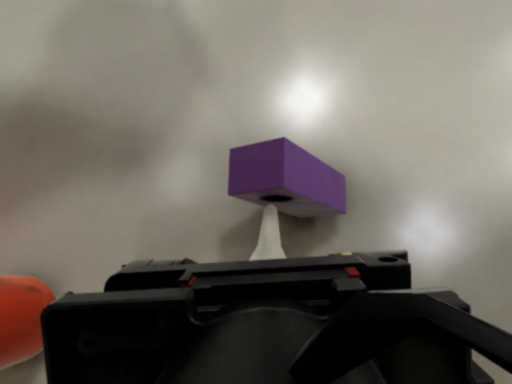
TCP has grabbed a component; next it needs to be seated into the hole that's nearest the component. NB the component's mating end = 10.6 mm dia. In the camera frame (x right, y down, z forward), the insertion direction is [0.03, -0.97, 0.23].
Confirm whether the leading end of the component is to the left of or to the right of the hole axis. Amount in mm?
3.1 mm left
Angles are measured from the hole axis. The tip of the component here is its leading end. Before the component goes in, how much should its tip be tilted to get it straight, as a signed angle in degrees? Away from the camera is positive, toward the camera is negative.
-9°
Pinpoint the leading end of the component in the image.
[270, 205]
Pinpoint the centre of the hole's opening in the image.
[276, 198]
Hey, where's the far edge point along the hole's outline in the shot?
[276, 201]
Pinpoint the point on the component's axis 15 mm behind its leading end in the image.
[269, 232]
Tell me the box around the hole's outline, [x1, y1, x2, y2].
[262, 195, 290, 201]
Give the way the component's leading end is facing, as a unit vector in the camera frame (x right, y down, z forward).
[0.05, -0.93, 0.37]
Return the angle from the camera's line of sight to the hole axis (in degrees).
78
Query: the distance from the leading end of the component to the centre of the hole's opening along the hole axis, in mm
3.6
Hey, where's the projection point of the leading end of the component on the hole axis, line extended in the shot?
[276, 205]
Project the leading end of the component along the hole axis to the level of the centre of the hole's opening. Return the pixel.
[271, 198]
